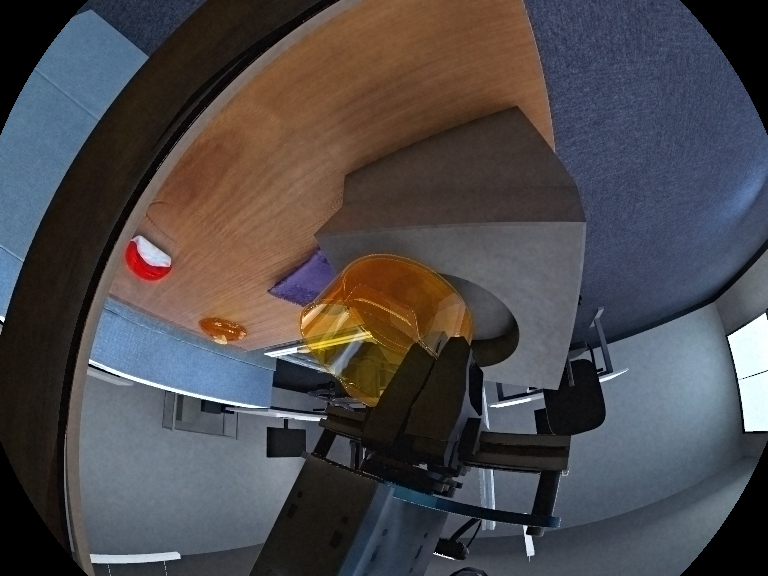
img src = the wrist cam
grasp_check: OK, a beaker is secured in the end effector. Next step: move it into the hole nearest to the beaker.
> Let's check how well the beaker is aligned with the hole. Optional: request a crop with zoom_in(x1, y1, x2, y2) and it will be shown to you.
zoom_in(170, 60, 570, 460)
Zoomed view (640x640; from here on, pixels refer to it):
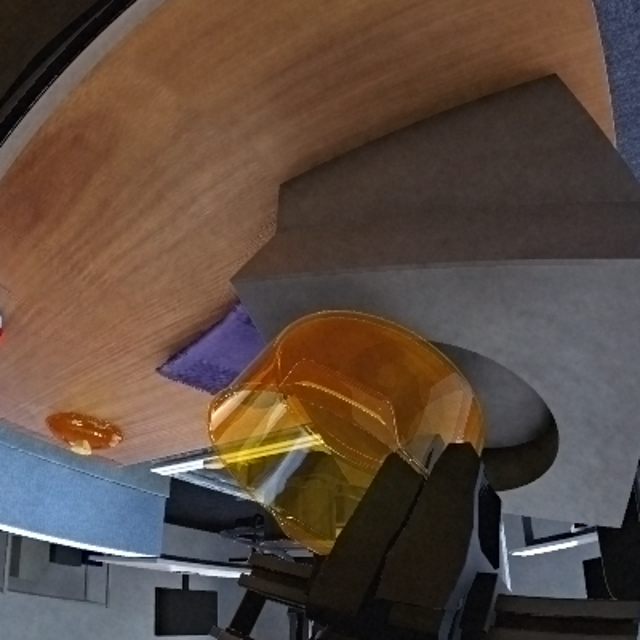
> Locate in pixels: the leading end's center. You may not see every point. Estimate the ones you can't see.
(373, 405)
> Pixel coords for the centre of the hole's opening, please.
(442, 428)
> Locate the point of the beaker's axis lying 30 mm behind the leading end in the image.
(333, 470)
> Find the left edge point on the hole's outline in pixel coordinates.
(337, 381)
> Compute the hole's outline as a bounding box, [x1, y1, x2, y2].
[337, 339, 559, 492]
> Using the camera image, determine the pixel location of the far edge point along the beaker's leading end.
(354, 461)
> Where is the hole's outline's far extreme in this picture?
(414, 476)
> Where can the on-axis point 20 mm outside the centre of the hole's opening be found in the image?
(424, 475)
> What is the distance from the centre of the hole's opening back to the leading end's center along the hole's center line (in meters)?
0.005 m
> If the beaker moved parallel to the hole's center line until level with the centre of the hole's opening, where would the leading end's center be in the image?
(378, 395)
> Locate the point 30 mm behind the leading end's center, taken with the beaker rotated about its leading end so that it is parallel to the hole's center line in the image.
(336, 475)
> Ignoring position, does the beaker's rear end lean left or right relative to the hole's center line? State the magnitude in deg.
left, 2.4 deg
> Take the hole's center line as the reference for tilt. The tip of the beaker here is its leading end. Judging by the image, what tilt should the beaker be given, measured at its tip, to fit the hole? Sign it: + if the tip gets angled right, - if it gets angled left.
-2.4°
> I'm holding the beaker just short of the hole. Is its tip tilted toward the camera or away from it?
Away from the camera.
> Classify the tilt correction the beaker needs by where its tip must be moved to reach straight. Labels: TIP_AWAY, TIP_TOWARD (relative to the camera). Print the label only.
TIP_TOWARD
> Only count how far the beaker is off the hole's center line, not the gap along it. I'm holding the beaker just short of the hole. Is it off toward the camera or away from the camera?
It's off toward the camera.
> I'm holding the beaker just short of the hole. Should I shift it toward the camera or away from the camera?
I should shift it away from the camera.
